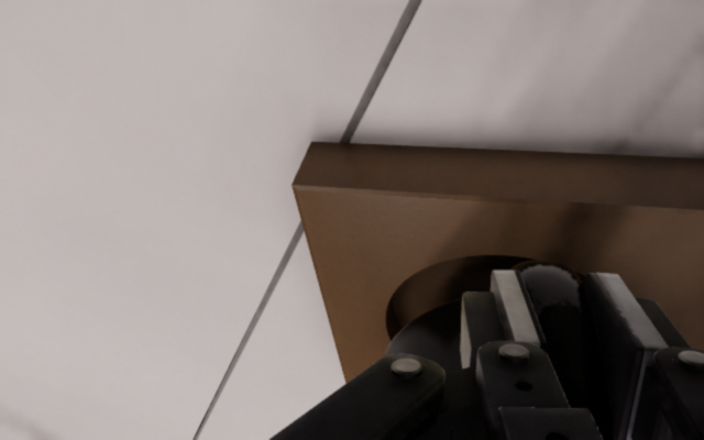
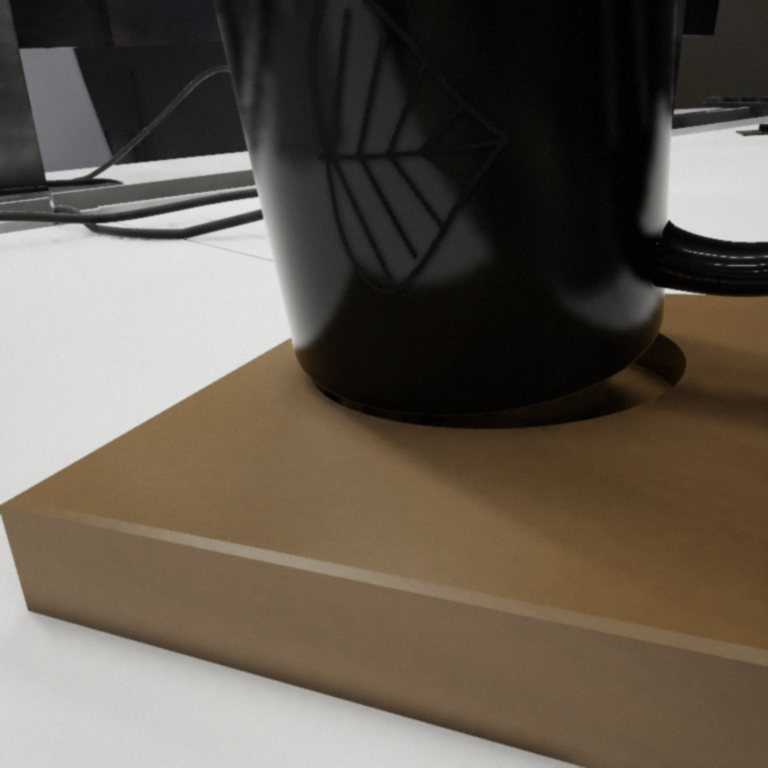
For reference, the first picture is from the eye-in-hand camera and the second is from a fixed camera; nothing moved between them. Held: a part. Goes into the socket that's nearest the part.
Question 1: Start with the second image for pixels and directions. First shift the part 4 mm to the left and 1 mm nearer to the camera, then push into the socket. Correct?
Not yet. That move goes the wrong way. Swing the part's tail end 3° to the right and 10° further from the camera, pivoting on its leading end. Shift the part 4 mm to the right and 1 mm nearer to the camera. Then push it straight in.
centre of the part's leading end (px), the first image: x=507, y=369
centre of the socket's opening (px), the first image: x=509, y=341
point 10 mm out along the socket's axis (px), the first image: x=506, y=367
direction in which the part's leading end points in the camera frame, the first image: [0.07, -0.70, 0.71]
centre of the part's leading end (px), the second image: x=472, y=320
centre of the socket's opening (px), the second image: x=491, y=354
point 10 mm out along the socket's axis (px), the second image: x=490, y=312
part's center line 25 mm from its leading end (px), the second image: x=462, y=214
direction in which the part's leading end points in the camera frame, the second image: [0.15, 0.86, 0.50]
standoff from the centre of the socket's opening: 8 mm
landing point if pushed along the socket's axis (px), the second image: x=473, y=353
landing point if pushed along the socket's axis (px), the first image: x=510, y=349
